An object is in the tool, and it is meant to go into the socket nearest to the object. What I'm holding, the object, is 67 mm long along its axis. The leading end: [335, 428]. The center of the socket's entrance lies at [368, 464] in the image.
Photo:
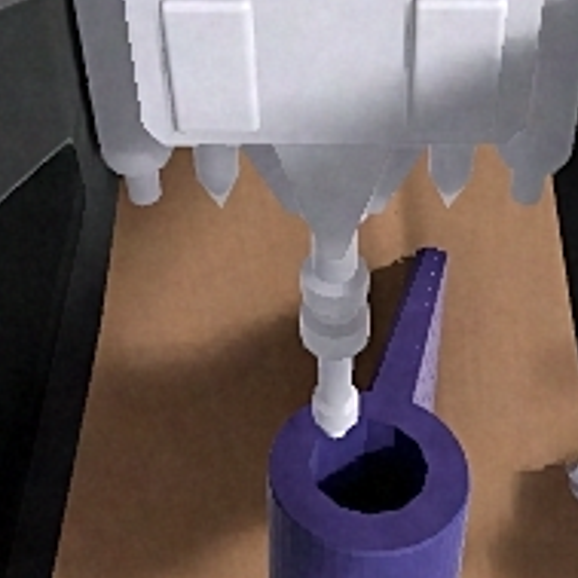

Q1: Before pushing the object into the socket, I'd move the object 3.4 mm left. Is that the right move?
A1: Not yet. That move goes the wrong way. Swing the object's tail end 10° to the far side, pivoting on its leading end. Move the object 3.4 mm right. Then push it straight in.
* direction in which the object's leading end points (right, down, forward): [0.04, 0.80, 0.60]
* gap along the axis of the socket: 4.3 mm
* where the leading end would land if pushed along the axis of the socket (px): [334, 459]
